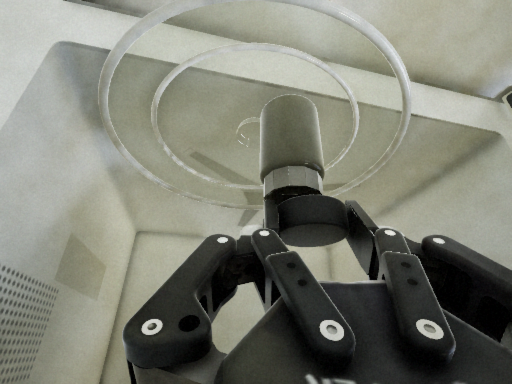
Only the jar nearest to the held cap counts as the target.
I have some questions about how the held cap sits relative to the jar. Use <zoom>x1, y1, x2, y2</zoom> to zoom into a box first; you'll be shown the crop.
<zoom>220, 130, 370, 280</zoom>
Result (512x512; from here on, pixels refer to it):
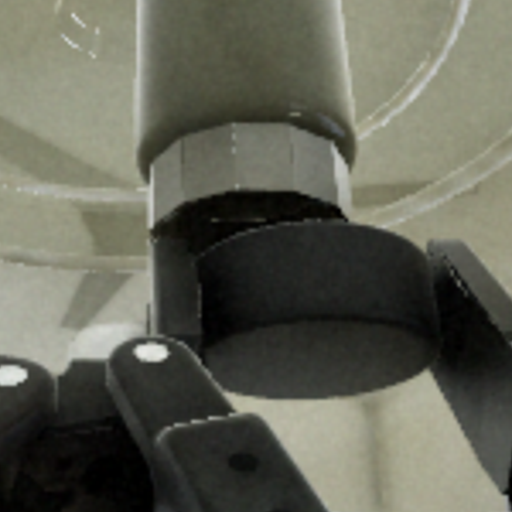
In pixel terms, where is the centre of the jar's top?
(250, 240)
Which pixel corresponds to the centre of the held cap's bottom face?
(303, 273)
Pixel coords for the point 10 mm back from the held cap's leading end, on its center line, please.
(308, 325)
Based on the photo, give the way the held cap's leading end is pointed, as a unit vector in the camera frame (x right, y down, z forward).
[0.01, -0.88, 0.48]
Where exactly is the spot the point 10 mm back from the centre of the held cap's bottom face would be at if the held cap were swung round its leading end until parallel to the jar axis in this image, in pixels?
(308, 325)
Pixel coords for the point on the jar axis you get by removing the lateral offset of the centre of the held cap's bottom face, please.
(251, 272)
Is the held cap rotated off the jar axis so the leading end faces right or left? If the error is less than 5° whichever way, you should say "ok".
ok
